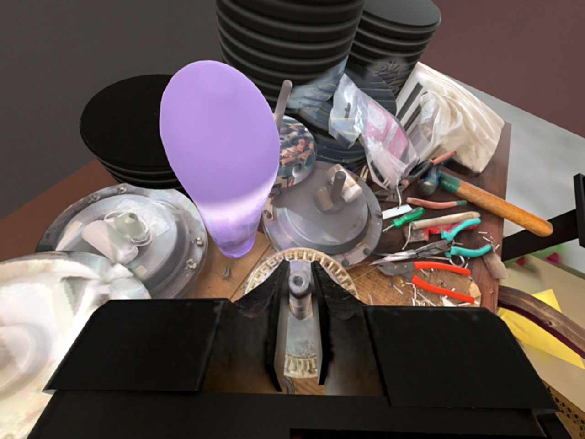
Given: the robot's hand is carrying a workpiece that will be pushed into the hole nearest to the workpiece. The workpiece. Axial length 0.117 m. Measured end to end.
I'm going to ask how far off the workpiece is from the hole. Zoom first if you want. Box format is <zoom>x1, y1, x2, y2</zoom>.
<zoom>250, 260, 350, 360</zoom>
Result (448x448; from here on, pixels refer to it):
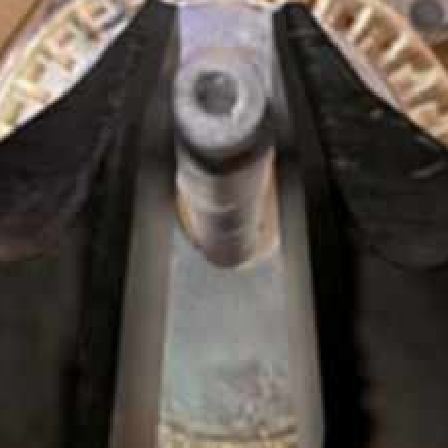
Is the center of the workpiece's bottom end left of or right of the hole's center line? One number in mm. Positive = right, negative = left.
-3
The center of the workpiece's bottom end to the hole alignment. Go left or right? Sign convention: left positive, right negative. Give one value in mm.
-3
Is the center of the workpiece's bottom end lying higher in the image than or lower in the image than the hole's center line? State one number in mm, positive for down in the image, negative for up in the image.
8
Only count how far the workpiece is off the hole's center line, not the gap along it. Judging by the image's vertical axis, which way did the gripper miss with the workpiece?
Down
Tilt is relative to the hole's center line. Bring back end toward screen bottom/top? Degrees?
Toward screen bottom, 2.9°
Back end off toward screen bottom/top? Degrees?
Toward screen top, 2.9°
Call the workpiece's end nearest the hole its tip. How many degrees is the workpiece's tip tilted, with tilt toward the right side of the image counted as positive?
10.3°
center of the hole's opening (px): (236, 199)
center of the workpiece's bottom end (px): (226, 235)
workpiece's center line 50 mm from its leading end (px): (224, 193)
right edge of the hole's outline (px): (294, 200)
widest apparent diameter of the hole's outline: 125 px
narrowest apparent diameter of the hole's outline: 114 px
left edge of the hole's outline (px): (178, 198)
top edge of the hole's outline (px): (235, 138)
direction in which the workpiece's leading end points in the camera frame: [0.04, 0.51, 0.86]
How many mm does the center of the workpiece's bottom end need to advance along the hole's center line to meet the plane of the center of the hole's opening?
Can't tell exactly when looking along the axis: roughly 0 to 13 mm. A side view would settle it.
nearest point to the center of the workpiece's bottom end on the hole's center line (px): (240, 197)
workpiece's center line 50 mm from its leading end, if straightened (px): (273, 208)
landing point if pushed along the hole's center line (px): (223, 237)
